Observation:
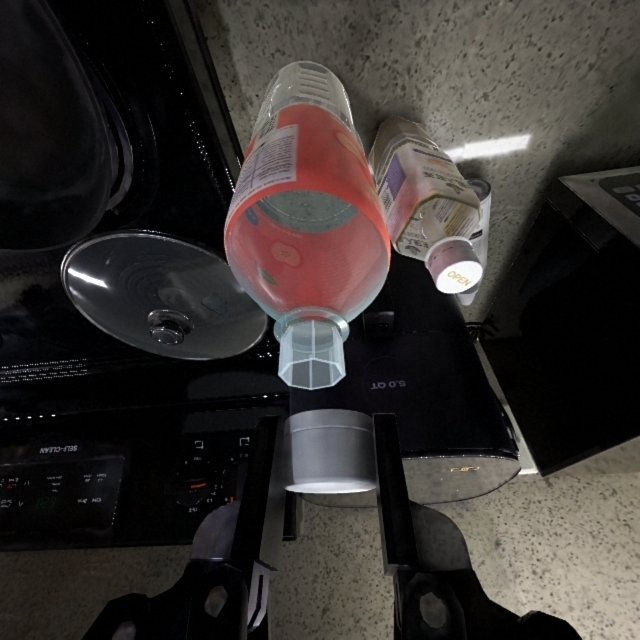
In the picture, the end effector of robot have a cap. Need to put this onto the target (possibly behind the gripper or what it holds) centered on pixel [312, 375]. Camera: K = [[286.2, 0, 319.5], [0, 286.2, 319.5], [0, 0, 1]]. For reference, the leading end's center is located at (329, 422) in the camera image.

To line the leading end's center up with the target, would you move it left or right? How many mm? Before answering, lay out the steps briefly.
Leading end at (329, 422), target at (312, 375)
Gap along the axis ≈ 17.6 mm
Pushed straight on, it lands at (326, 377)
Its miss has a component of 14.7 px right
Scale that way ≈ 2.57 px/mm
Offset = 14.7 / 2.57 = 5.7 mm
Answer: 5.7 mm left
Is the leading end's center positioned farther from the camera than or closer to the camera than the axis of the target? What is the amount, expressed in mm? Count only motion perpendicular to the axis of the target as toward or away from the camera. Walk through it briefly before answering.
Leading end at (329, 422), target at (312, 375)
Gap along the axis ≈ 17.6 mm
Pushed straight on, it lands at (326, 377)
Its miss has a component of 3.0 px farther from the camera
Scale that way ≈ 1.21 px/mm
Offset = 3.0 / 1.21 = 2.5 mm
Answer: 2.5 mm farther
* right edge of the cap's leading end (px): (373, 422)
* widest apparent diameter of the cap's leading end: 89 px
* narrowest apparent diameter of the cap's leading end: 26 px
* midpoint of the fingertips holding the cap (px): (327, 426)
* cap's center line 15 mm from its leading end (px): (330, 470)
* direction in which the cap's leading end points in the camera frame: [-0.01, -0.81, 0.59]
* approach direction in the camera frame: [-0.03, -0.78, 0.62]
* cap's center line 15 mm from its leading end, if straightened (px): (331, 469)
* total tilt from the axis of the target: 3°
